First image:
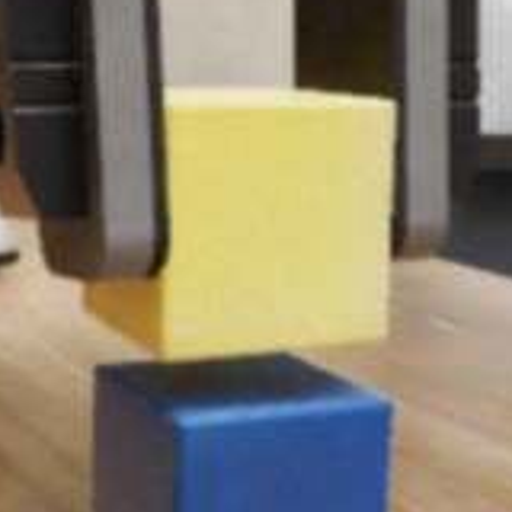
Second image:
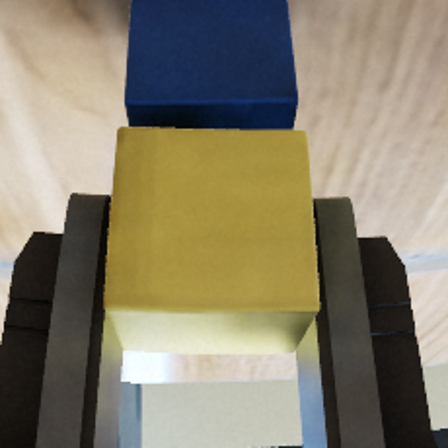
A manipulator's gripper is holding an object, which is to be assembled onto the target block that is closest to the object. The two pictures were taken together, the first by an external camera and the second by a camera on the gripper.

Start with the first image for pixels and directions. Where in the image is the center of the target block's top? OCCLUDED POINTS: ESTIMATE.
(238, 381)

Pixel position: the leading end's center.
(227, 327)

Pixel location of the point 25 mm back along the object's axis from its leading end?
(231, 101)

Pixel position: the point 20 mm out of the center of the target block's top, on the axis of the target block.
(246, 201)

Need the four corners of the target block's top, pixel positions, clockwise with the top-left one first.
(90, 363), (286, 349), (399, 400), (178, 421)

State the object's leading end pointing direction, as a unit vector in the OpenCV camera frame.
[-0.02, 0.98, 0.20]

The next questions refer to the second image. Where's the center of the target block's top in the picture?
(212, 145)

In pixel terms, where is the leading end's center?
(210, 169)

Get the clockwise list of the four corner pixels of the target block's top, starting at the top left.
(122, 103), (300, 100), (286, 177), (137, 180)

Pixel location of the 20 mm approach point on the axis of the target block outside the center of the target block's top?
(215, 264)

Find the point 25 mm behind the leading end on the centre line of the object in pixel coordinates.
(210, 331)

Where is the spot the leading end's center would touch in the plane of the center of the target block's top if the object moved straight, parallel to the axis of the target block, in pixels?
(209, 137)

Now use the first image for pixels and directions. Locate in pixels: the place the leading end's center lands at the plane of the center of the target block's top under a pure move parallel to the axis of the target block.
(226, 376)

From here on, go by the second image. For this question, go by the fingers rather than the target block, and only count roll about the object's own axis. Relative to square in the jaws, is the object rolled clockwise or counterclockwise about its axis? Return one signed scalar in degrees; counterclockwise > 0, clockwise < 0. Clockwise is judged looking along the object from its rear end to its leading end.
-1

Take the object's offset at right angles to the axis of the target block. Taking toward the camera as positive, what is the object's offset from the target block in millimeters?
3 mm

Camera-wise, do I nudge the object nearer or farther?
farther

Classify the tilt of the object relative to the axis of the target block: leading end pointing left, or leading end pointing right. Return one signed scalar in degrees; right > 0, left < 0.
2

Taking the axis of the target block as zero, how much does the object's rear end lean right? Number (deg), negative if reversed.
-2

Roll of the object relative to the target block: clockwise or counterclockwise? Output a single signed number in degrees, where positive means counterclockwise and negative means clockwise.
-1

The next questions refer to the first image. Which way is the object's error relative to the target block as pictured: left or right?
Left
